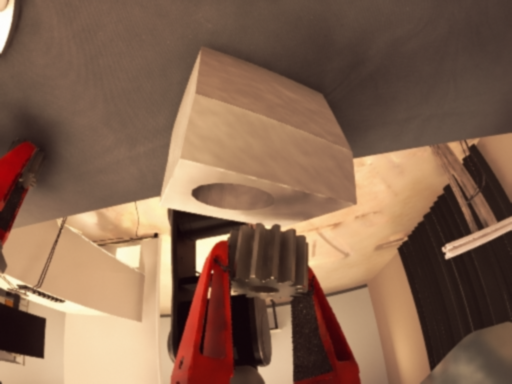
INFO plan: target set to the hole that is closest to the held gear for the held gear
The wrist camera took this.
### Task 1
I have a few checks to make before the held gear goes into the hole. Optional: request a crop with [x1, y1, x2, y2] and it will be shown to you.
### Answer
[120, 130, 360, 370]
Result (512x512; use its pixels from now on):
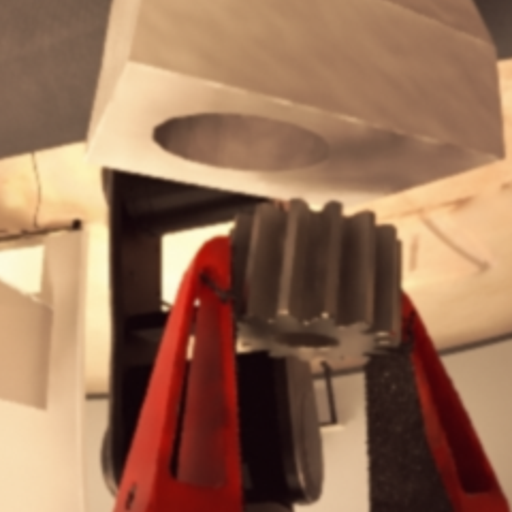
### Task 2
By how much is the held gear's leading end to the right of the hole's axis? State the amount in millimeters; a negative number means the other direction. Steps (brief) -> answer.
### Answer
Leading end at (315, 240), hole at (241, 146)
Gap along the axis ≈ 19.9 mm
Pushed straight in, it lands at (319, 162)
Its miss has a component of 79.3 px right
Scale that way ≈ 4.08 px/mm
Offset = 79.3 / 4.08 = 19.4 mm
So: 19.4
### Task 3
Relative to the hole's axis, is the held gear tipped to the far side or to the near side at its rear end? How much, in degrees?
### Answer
17 degrees to the near side
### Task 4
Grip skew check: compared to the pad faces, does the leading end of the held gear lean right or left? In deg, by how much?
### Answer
0 degrees
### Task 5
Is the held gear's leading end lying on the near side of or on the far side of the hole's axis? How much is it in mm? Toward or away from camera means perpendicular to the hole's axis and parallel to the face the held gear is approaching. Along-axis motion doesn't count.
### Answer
8.1 mm to the far side
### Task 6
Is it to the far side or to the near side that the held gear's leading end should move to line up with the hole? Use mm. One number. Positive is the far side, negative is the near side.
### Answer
-8.1
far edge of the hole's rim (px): (245, 171)
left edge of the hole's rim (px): (153, 140)
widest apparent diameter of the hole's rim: 179 px
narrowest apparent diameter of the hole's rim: 56 px
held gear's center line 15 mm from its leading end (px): (310, 298)
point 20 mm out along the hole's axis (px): (233, 229)
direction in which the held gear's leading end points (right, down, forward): [0.10, -0.80, 0.59]
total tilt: 17 degrees
